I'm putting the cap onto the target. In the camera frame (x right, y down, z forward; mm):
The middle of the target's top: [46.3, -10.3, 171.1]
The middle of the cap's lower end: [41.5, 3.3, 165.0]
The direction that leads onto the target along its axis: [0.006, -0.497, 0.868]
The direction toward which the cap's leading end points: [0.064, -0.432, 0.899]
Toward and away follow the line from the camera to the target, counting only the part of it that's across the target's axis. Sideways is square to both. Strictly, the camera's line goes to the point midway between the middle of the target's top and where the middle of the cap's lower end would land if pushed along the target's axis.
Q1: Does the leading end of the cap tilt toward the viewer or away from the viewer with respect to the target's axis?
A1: away
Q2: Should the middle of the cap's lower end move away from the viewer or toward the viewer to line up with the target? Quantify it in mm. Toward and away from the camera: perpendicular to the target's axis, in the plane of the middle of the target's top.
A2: toward, 5 mm
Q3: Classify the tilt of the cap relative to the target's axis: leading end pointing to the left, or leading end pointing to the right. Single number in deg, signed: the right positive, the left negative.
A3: 1
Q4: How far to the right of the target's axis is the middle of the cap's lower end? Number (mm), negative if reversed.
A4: -8
